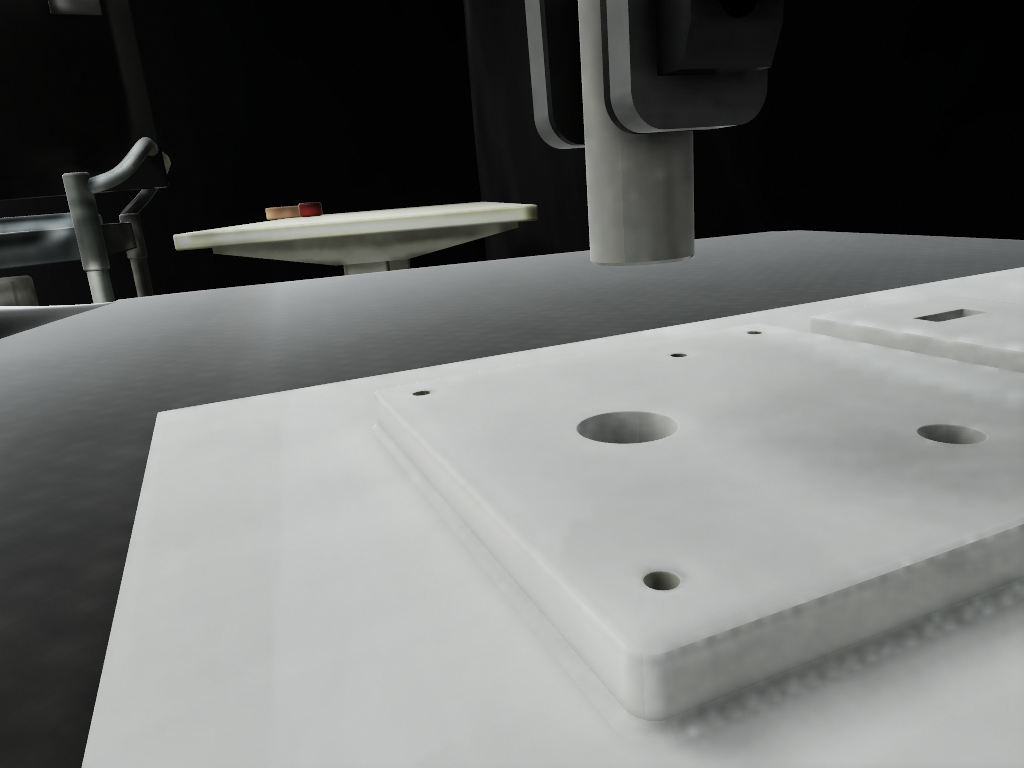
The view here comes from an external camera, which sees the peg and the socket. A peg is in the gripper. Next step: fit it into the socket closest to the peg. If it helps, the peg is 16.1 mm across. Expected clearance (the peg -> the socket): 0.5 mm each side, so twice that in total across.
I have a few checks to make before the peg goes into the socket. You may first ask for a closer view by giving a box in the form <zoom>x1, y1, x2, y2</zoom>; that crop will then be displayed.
<zoom>490, 30, 1020, 560</zoom>
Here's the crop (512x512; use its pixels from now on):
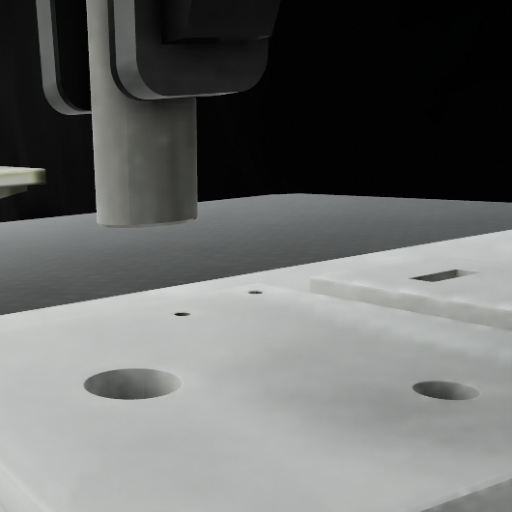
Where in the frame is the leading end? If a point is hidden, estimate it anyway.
(146, 222)
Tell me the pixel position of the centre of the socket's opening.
(132, 382)
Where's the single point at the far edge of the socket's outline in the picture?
(132, 367)
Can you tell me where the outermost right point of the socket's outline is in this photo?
(182, 381)
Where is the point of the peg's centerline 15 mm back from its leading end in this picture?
(143, 126)
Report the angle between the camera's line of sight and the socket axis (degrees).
71°
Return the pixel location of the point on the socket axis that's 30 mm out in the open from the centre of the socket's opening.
(125, 212)
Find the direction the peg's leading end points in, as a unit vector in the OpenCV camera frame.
[0.08, 0.97, 0.25]
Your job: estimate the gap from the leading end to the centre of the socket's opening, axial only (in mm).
28.6 mm
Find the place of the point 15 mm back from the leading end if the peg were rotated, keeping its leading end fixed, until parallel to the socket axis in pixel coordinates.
(143, 126)
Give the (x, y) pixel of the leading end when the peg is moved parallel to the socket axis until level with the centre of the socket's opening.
(152, 388)
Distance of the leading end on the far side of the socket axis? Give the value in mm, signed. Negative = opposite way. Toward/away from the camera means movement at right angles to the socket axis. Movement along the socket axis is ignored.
-3.6
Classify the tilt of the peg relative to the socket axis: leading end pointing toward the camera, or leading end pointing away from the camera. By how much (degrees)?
0°
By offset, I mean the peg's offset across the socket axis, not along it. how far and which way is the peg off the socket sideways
3.4 mm right
